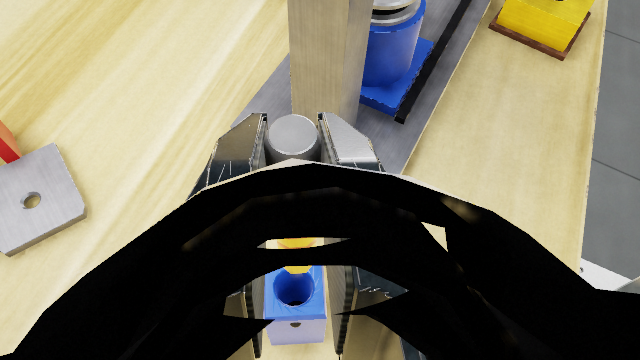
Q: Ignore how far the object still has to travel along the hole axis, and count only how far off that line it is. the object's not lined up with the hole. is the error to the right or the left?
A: to the right
